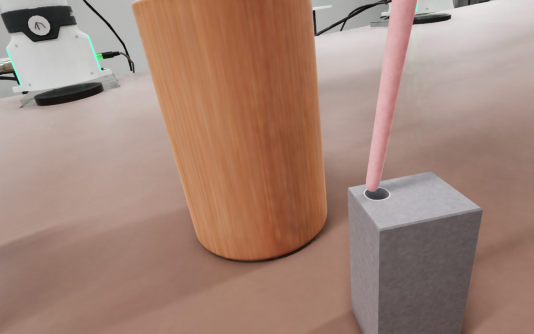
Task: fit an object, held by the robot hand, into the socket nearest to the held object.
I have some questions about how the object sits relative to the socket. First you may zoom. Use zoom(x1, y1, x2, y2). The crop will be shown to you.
zoom(320, 100, 430, 210)
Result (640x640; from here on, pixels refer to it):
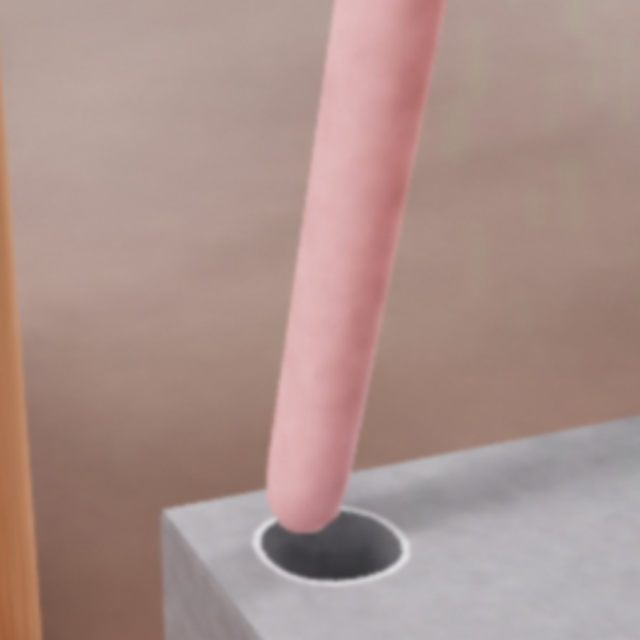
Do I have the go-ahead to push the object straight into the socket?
Not yet. Swing the object's top 7.8 degrees left and 2.1 degrees away from the camera, pivoting on its leading end. Shift the object 1.7 mm right. Then push it straight in.
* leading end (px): (298,526)
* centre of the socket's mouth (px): (330,544)
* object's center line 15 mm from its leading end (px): (340,285)
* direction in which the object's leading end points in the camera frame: [0.02, 0.86, 0.51]
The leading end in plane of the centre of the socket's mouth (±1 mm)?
yes
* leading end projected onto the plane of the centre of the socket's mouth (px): (298,541)
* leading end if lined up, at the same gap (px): (330,530)
